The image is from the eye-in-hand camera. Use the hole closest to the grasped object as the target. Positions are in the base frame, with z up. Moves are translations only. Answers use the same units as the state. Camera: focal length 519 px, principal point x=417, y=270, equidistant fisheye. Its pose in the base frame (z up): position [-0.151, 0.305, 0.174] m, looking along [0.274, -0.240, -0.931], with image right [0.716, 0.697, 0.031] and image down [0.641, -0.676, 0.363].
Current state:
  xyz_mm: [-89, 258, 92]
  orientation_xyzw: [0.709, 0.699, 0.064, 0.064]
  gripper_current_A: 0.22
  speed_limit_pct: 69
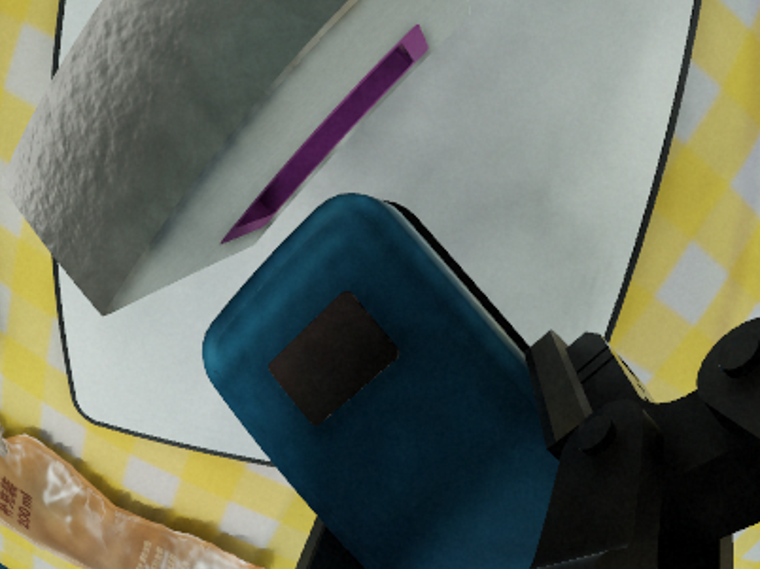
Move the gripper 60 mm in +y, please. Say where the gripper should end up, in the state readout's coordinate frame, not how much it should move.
[-89, 318, 92]
